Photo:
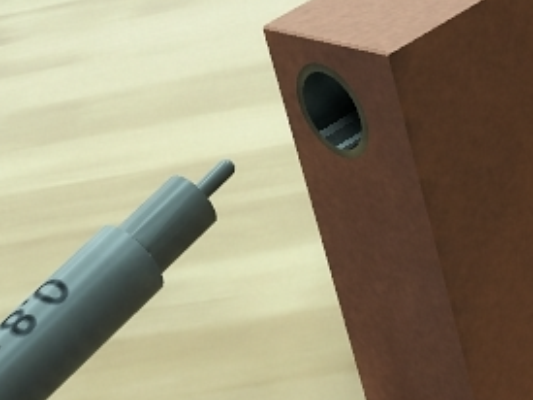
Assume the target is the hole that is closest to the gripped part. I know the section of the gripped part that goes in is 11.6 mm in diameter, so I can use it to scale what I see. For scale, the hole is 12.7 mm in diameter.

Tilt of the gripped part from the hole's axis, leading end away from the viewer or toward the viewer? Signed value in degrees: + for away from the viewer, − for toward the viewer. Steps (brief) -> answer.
If it were straight, the gripped part would be seen about 61° from end-on
It's seen about 65° from end-on
Its tail end leans 65 - 61 = 4° away from the viewer, so its leading end points toward the viewer
Answer: -4
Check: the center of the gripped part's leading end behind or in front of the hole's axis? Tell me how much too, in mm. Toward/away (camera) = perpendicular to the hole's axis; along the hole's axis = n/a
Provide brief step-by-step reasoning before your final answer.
Leading end at (232, 162), hole at (332, 111)
Gap along the axis ≈ 20.0 mm
Pushed straight in, it lands at (335, 101)
Its miss has a component of 8.0 px toward the viewer
Scale that way ≈ 3.65 px/mm
Offset = 8.0 / 3.65 = 2.2 mm
Answer: in front, 2.2 mm
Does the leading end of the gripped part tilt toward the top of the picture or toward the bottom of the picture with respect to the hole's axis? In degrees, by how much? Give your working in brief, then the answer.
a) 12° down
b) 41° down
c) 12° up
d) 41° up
Leading end at (232, 162)
30 mm back along its center line: (85, 302)
If it were straight, that would be at (63, 262)
The difference has a component of 45.8 px toward the bottom of the picture
At about 7.45 px/mm, that's 45.8 / 7.45 = 6.1 mm
Its tail end leans asin(6.1 / 30) = 12° that way, so its leading end points toward the top of the picture
Answer: c
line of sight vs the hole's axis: 58°
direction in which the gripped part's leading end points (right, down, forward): [0.65, -0.64, 0.41]
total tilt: 12°
